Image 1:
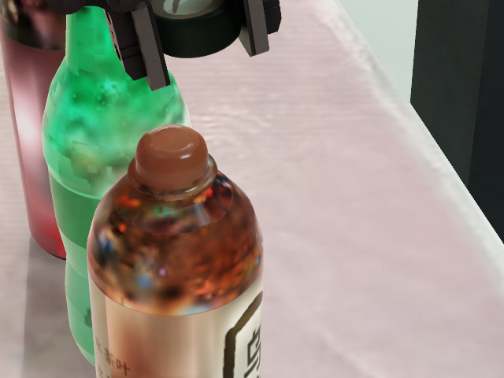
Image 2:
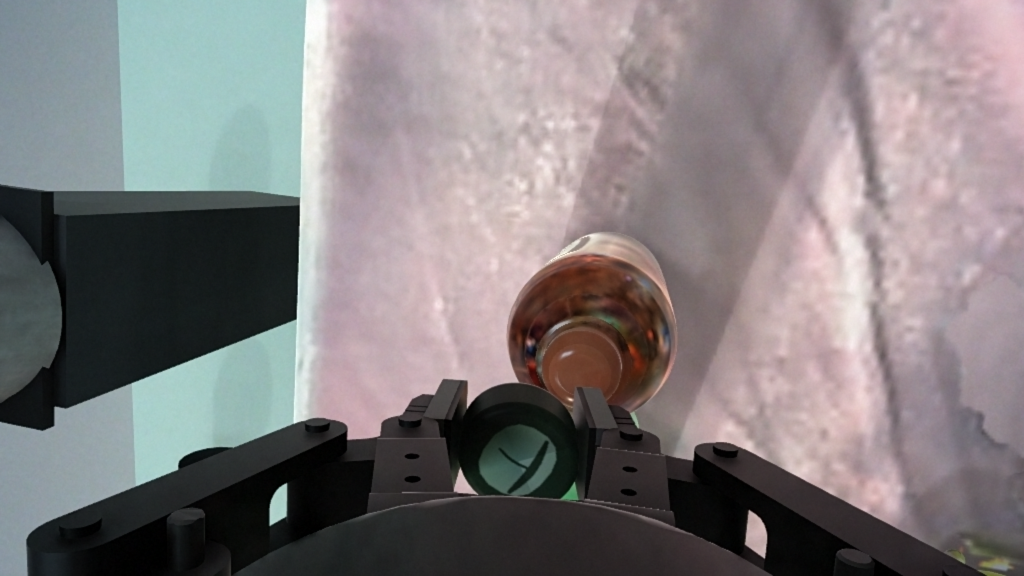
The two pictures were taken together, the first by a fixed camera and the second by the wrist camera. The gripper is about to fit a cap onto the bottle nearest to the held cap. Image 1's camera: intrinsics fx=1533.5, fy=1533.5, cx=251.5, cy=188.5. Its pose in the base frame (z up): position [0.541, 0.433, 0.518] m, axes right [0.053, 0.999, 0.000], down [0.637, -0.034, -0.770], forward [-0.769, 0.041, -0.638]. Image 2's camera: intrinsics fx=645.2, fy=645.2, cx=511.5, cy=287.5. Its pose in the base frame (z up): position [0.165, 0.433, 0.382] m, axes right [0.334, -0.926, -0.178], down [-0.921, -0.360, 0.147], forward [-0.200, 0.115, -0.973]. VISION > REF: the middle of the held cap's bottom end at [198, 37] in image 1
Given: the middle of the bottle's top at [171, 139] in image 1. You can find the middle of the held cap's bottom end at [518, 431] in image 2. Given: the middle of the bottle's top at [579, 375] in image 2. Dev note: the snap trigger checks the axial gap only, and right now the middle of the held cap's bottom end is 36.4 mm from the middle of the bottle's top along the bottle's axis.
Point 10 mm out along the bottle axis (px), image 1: [170, 116]
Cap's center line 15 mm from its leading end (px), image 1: [189, 0]
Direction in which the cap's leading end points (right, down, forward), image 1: [0.17, 0.78, 0.60]
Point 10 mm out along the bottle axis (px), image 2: [577, 384]
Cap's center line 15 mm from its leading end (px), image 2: [517, 459]
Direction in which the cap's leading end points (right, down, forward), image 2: [0.04, -0.24, 0.97]
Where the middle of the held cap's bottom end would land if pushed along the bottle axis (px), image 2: [537, 390]
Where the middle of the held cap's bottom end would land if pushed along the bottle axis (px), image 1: [200, 120]
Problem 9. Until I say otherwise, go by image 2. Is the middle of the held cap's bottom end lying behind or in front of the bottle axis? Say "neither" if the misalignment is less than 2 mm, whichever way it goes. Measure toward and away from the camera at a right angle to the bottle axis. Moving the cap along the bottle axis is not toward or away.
Behind
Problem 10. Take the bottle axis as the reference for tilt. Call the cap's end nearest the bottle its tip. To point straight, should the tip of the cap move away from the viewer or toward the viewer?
away
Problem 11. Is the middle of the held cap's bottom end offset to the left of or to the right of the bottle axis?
Left
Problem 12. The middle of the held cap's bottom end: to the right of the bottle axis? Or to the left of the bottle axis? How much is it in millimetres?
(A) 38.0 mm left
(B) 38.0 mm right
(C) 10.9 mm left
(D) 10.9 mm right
C
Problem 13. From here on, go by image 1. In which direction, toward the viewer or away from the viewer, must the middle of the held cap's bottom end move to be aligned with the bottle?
Toward
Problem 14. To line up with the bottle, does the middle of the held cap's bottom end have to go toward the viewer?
Yes
